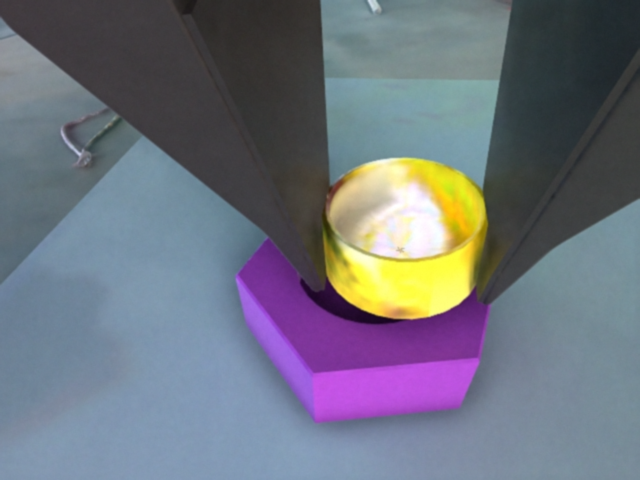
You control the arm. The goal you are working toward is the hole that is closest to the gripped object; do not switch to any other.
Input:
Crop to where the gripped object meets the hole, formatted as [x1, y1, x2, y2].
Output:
[270, 150, 600, 480]
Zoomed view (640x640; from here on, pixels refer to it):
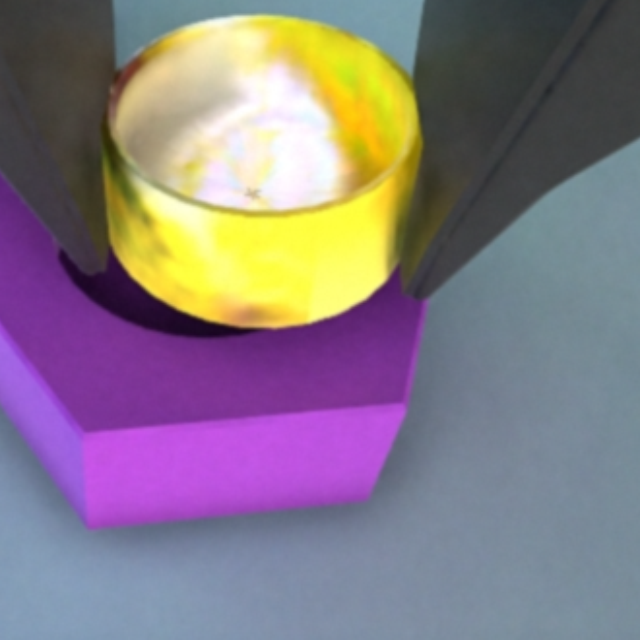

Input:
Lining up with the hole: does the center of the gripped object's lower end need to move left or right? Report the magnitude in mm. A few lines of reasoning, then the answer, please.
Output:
Leading end at (251, 208), hole at (194, 220)
Gap along the axis ≈ 5.8 mm
Pushed straight in, it lands at (246, 239)
Its miss has a component of 54.2 px right
Scale that way ≈ 7.36 px/mm
Offset = 54.2 / 7.36 = 7.4 mm
So: left, 7.4 mm

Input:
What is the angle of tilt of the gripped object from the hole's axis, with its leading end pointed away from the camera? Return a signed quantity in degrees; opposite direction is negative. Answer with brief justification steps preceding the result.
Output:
Leading end at (251, 208)
10 mm back along its center line: (254, 153)
If it were straight, that would be at (260, 150)
The difference has a component of 3.2 px towards the camera
At about 5.22 px/mm, that's 3.2 / 5.22 = 0.6 mm
Its upper end leans asin(0.6 / 10) = 3° that way, so its leading end points away from the camera
So: 3

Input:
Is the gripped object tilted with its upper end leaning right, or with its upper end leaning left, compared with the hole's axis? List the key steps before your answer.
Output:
Leading end at (251, 208)
10 mm back along its center line: (254, 153)
If it were straight, that would be at (260, 150)
The difference has a component of 5.4 px left
At about 8.33 px/mm, that's 5.4 / 8.33 = 0.6 mm
Its upper end leans asin(0.6 / 10) = 3° that way, so its leading end points right
So: left

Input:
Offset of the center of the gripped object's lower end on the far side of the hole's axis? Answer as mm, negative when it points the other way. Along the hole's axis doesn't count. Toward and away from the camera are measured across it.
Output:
-2.4

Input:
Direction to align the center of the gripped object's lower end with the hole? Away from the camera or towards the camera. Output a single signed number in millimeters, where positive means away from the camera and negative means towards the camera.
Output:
2.4
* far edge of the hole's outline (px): (208, 131)
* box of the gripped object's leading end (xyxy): [105, 113, 406, 333]
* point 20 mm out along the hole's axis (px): (204, 105)
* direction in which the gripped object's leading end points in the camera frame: [0.10, 0.71, 0.70]
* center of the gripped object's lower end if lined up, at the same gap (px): (197, 189)
